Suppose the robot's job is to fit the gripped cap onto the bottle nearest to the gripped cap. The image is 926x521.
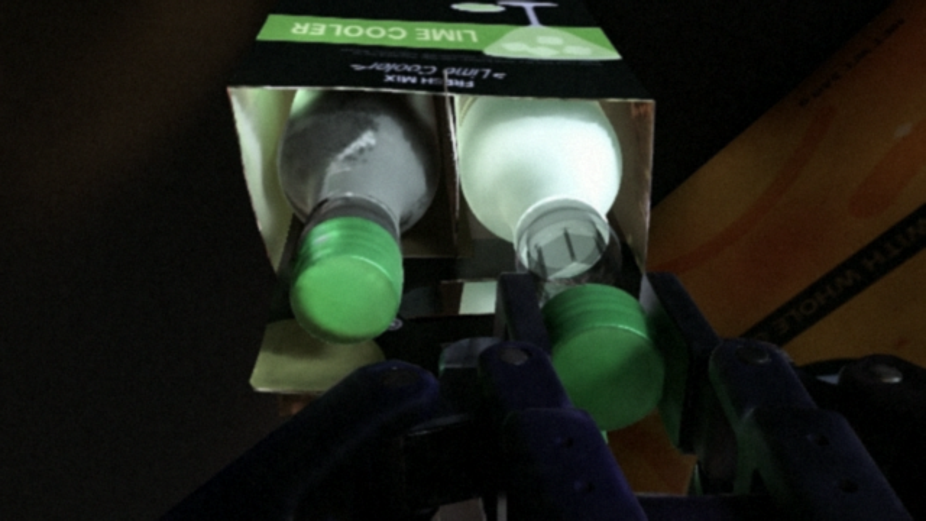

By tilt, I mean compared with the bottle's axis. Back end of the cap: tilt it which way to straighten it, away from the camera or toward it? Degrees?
Away from the camera, 8°
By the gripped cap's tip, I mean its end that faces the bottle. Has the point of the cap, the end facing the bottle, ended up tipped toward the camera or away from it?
Away from it
